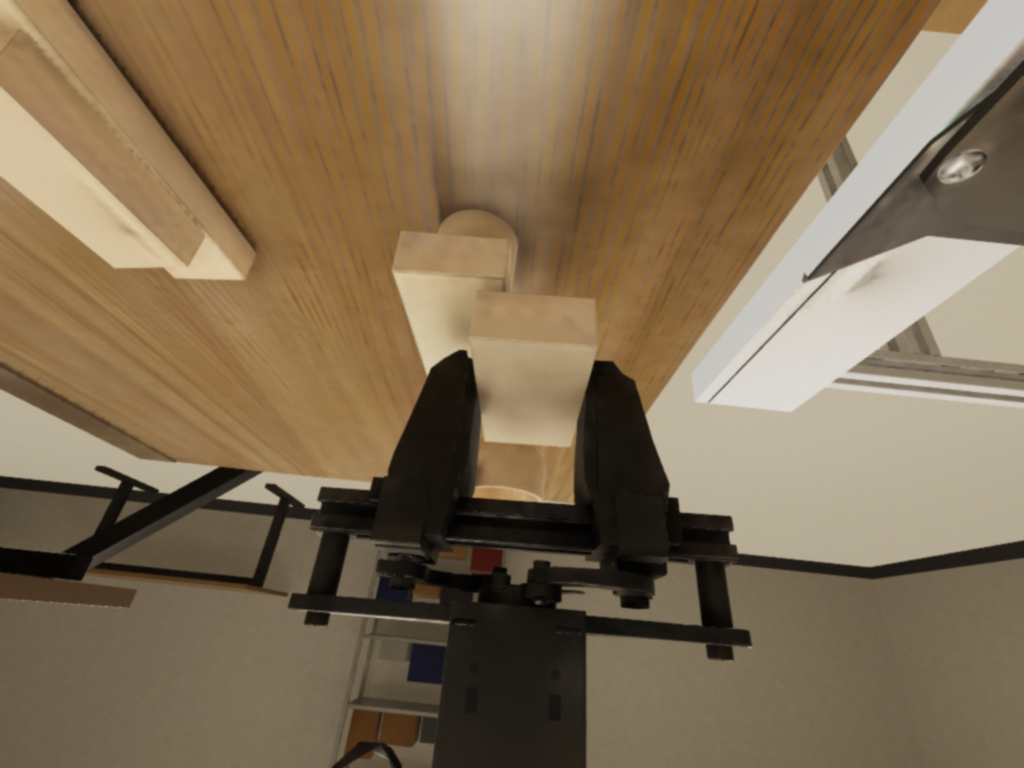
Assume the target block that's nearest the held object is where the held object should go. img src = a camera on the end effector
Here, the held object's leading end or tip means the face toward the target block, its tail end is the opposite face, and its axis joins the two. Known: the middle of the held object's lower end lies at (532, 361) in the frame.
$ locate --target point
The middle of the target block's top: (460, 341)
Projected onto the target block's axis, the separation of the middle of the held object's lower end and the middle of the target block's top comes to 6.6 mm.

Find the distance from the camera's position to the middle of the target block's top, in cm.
14.4 cm
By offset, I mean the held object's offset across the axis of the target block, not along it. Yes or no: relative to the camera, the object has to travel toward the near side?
No
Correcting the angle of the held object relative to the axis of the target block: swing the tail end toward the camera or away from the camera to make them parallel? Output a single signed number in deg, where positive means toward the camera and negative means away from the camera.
-1
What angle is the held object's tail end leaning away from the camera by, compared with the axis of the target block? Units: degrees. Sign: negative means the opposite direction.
-1
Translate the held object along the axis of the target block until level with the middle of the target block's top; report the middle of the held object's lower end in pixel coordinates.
(533, 343)
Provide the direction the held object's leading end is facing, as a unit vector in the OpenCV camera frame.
[0.08, -0.86, 0.50]
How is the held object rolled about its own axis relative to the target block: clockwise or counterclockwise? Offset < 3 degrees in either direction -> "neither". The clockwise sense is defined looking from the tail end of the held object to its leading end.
neither
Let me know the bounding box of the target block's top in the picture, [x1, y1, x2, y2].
[387, 269, 511, 391]
